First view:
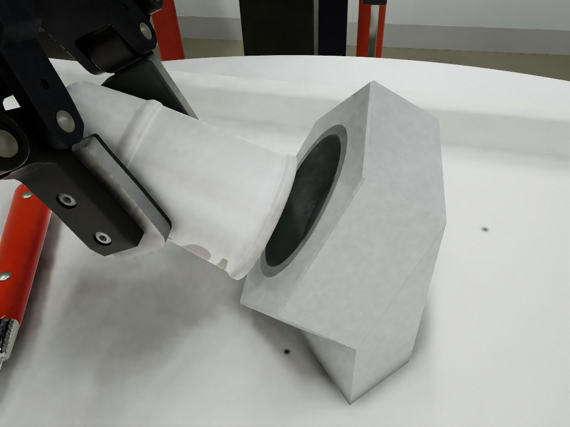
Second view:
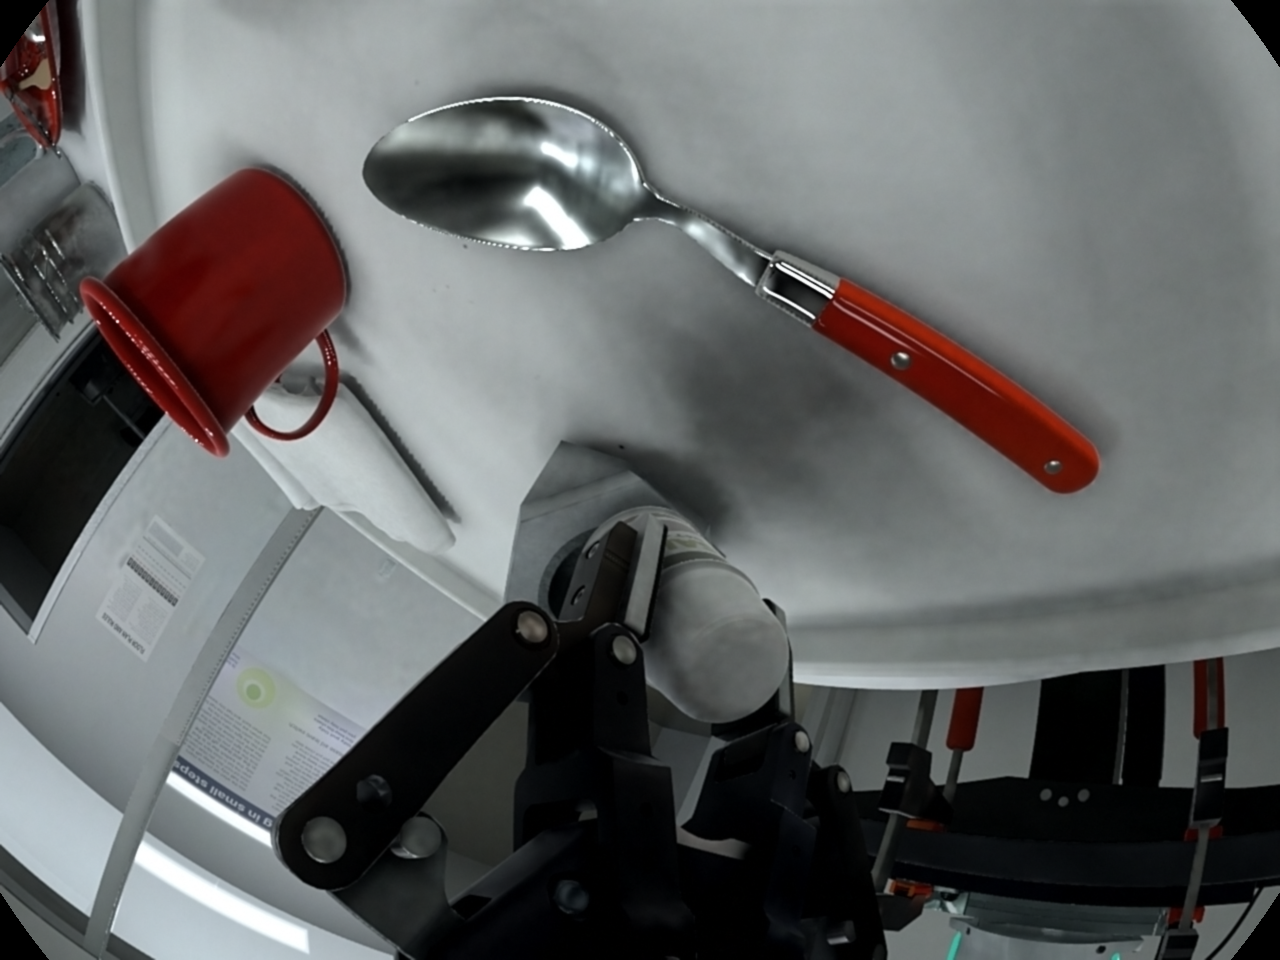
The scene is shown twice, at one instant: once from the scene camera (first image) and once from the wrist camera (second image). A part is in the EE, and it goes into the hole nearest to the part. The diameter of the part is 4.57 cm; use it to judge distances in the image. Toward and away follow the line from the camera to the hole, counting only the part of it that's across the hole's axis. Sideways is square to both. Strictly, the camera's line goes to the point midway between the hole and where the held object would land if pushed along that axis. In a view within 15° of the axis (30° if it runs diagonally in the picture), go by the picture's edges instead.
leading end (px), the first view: (265, 217)
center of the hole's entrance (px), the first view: (300, 199)
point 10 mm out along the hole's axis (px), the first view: (272, 185)
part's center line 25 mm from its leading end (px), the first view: (196, 184)
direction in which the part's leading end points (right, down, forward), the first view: [0.88, 0.42, 0.20]
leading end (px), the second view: (644, 573)
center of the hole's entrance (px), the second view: (615, 598)
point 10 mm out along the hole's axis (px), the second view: (620, 610)
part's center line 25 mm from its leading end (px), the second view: (668, 599)
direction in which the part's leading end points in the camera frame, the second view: [-0.27, -0.14, 0.95]
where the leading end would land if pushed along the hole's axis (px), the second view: (641, 568)
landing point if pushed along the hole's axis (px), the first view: (279, 223)
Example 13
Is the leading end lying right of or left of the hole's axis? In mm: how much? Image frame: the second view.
13.1 mm right
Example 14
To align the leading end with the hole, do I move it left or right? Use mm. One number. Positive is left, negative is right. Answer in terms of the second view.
13.1
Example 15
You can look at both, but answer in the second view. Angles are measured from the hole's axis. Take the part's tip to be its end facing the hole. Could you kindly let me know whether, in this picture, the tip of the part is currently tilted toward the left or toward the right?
The tip is tilted toward the left.
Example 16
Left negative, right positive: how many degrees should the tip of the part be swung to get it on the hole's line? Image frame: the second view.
3°
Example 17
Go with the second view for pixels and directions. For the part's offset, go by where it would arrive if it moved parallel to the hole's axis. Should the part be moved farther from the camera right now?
Yes
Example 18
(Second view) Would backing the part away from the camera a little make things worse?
No
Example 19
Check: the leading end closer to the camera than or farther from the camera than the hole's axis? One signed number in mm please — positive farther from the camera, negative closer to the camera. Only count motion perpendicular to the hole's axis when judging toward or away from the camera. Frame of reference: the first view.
9.8
